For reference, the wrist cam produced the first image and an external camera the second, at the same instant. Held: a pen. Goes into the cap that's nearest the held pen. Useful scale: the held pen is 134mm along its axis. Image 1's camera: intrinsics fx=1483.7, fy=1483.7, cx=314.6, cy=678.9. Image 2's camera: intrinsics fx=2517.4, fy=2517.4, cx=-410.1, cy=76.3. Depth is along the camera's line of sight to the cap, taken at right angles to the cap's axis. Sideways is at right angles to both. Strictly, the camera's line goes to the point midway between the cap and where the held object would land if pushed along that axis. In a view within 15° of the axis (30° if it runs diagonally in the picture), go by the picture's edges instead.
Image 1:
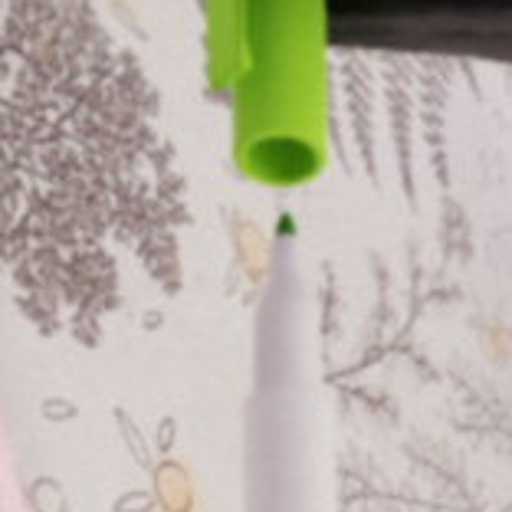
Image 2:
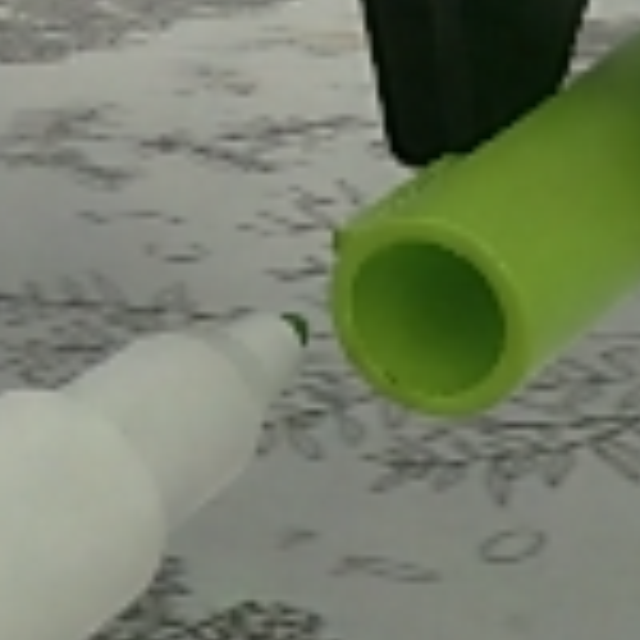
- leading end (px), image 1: [285, 213]
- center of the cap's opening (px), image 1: [280, 159]
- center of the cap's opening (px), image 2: [426, 317]
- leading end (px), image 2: [302, 322]
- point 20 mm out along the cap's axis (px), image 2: [246, 454]
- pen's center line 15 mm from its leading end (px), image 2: [155, 429]
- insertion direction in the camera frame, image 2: [0.65, -0.25, 0.72]
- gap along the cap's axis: 9.4 mm
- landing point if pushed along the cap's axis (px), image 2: [383, 265]
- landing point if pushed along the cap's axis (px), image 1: [284, 142]
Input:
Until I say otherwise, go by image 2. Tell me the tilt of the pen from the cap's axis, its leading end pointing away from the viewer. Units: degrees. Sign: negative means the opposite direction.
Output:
0
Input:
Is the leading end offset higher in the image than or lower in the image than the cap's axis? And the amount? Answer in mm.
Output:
3.4 mm higher
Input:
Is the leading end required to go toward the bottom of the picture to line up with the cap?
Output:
yes
